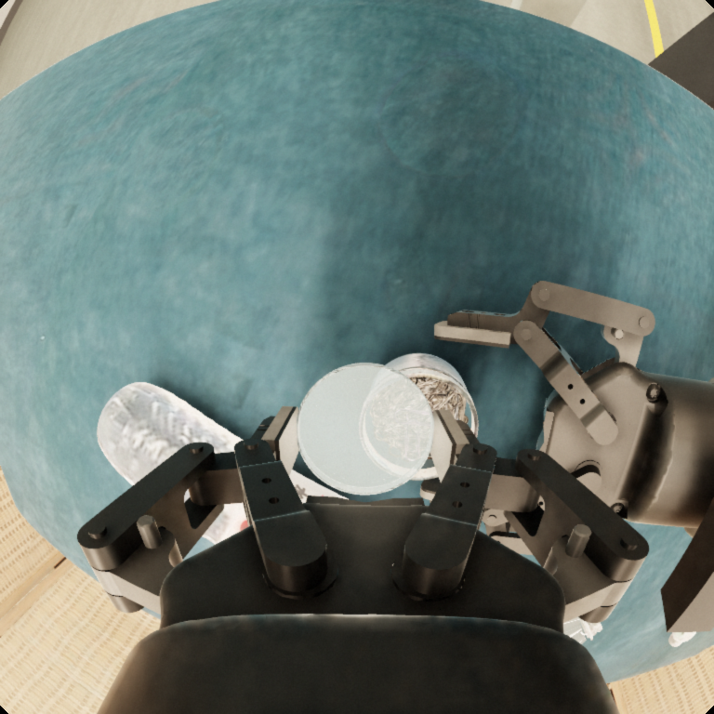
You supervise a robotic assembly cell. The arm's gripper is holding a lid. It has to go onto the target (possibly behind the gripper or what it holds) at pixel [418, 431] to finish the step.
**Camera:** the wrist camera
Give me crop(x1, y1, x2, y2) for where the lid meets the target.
crop(200, 260, 520, 580)
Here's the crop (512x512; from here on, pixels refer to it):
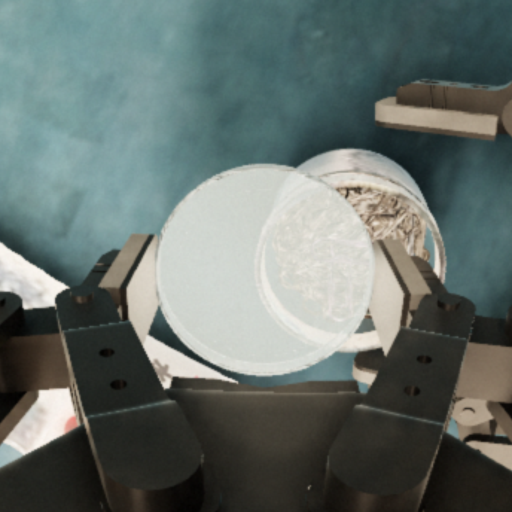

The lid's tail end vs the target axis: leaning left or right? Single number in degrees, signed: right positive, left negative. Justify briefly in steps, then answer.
Leading end at (264, 269)
10 mm back along its center line: (264, 281)
If it were straight, that would be at (259, 286)
The difference has a component of 4.3 px right
At about 3.71 px/mm, that's 4.3 / 3.71 = 1.2 mm
Its tail end leans asin(1.2 / 10) = 7° that way, so its leading end points left
Final answer: +7

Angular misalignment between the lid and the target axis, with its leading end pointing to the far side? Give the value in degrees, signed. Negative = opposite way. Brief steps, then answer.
If it were straight, the lid would be seen about 27° from end-on
It's seen about 19° from end-on
Its tail end leans 27 - 19 = 8° to the near side, so its leading end points to the far side
Final answer: +8

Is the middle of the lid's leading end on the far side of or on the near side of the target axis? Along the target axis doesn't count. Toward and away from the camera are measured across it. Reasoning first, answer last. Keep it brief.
Leading end at (264, 269), target at (350, 273)
Gap along the axis ≈ 6.6 mm
Pushed straight on, it lands at (267, 260)
Its miss has a component of 2.7 px to the near side
Scale that way ≈ 3.02 px/mm
Offset = 2.7 / 3.02 = 0.9 mm
Final answer: Near side

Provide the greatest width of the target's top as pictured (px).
191 px

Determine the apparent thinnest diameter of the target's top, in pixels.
172 px

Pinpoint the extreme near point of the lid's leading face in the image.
(274, 164)

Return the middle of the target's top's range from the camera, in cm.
16.5 cm

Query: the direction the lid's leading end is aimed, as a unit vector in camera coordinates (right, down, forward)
[0.02, -0.12, 0.99]

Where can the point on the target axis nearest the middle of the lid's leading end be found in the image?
(350, 283)
